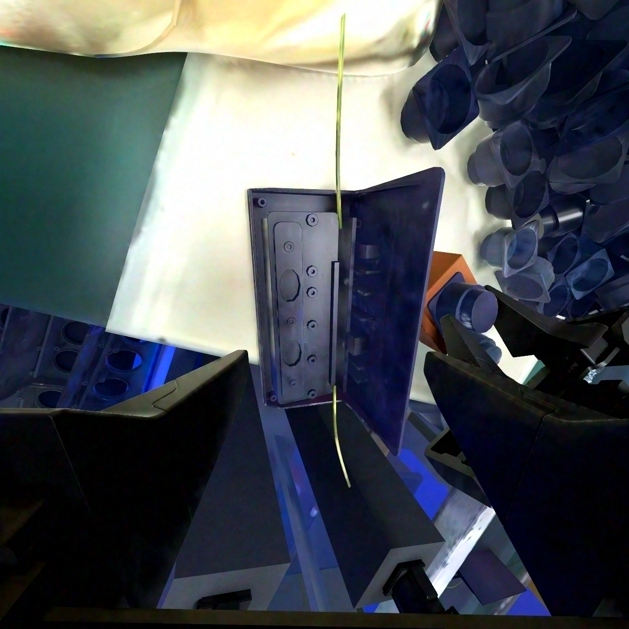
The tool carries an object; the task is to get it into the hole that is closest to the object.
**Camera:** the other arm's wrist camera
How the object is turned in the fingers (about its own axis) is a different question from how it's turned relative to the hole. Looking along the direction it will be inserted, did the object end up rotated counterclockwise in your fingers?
Yes
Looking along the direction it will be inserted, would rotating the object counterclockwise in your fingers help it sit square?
No
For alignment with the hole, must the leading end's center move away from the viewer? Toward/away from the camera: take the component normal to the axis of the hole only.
Yes
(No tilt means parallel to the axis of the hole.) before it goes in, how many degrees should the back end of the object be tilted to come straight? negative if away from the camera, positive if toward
+3°
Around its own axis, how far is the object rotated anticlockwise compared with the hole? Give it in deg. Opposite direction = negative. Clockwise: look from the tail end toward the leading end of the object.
-8
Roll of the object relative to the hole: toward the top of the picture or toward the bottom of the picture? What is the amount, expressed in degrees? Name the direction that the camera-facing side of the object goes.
8° up
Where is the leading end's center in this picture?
(450, 305)
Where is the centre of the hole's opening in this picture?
(449, 307)
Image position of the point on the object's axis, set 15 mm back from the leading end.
(467, 309)
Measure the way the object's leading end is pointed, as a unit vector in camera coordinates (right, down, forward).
[-0.42, -0.21, 0.88]
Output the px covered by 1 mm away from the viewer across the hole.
0.8
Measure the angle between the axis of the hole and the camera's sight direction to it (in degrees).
51
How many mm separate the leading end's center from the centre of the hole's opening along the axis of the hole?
6 mm
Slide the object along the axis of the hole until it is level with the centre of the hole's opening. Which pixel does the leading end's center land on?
(445, 303)
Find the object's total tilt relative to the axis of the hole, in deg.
8
